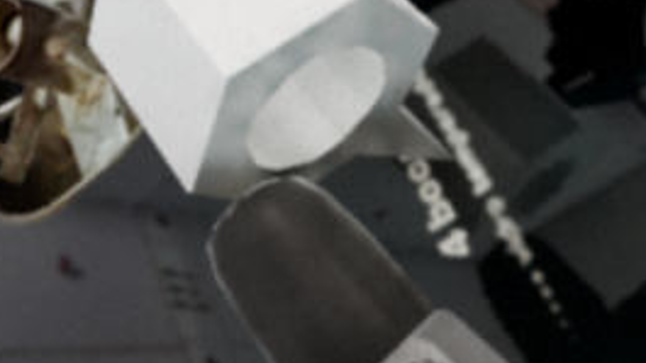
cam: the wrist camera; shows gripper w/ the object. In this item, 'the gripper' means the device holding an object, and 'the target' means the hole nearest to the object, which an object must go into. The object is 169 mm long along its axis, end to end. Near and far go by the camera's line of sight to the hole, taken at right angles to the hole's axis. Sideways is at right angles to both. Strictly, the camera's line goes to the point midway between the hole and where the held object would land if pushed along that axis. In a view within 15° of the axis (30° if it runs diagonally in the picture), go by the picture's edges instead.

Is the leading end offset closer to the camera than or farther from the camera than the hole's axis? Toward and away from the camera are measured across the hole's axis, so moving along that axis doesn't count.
farther

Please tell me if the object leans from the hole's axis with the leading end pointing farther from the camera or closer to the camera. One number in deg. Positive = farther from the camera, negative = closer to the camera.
-11

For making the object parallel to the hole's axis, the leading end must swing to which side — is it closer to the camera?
no

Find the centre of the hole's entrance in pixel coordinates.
(318, 110)

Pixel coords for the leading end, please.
(247, 203)

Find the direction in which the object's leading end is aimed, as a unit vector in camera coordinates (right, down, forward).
[-0.59, -0.71, 0.38]

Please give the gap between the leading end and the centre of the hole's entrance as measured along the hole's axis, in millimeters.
3.9 mm

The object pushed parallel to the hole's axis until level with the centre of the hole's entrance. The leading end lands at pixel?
(236, 188)
